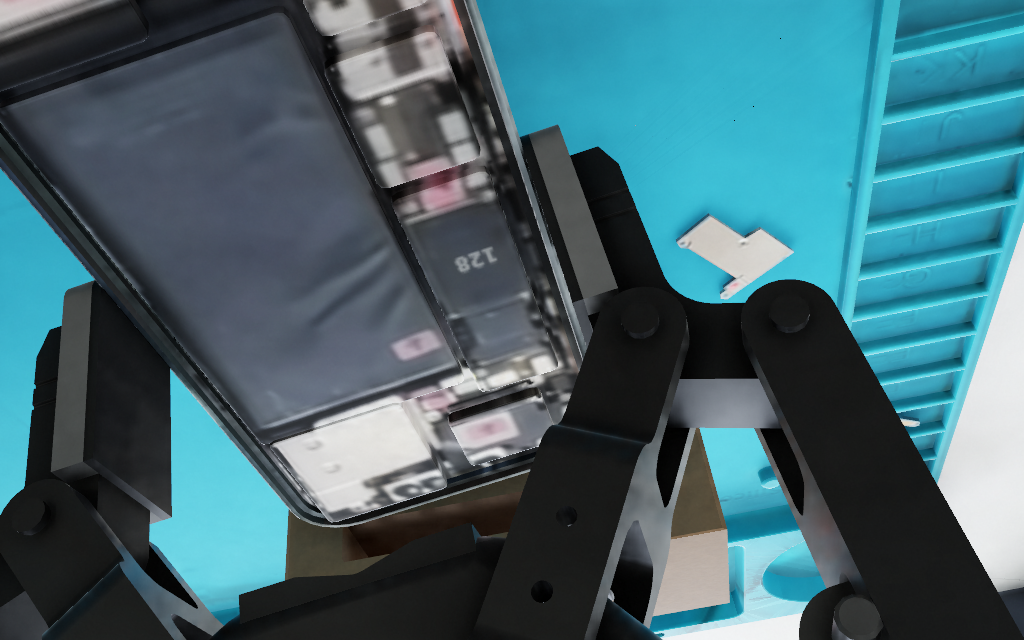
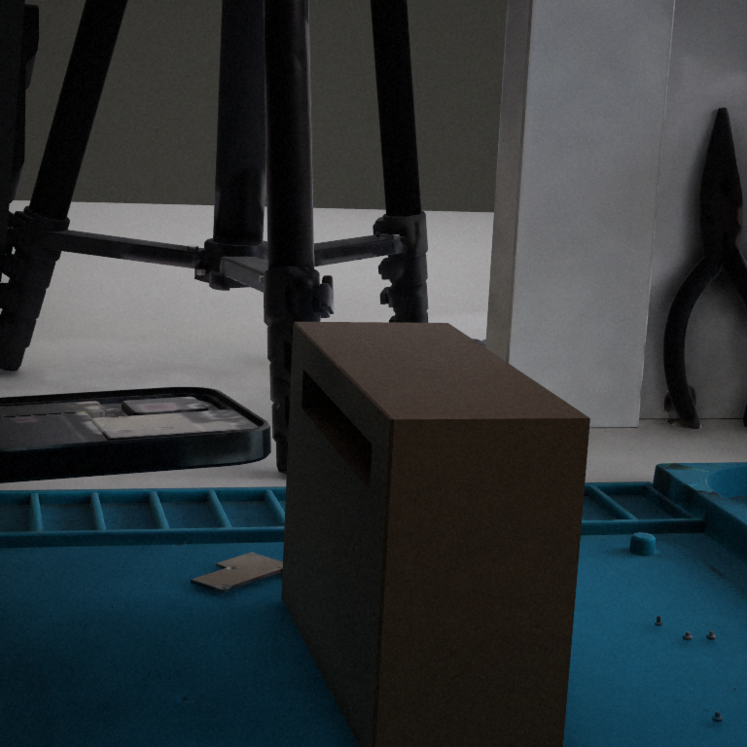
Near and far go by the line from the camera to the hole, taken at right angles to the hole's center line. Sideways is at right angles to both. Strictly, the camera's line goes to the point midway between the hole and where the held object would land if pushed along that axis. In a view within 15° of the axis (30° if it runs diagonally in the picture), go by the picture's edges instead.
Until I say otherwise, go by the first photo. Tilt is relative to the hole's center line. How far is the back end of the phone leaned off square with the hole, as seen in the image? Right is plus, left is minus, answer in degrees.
-3°
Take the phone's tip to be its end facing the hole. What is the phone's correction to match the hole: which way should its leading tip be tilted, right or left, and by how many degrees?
Left, 3 degrees
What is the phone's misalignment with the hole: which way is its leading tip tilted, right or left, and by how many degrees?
Right, 3 degrees
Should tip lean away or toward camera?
away
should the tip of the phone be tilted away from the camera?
yes
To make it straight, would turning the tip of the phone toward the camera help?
No
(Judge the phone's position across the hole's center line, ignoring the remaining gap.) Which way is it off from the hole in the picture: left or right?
Left
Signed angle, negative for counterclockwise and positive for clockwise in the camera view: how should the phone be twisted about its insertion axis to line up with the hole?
5°
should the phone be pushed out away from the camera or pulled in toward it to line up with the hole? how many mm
pushed out away from the camera, 1 mm
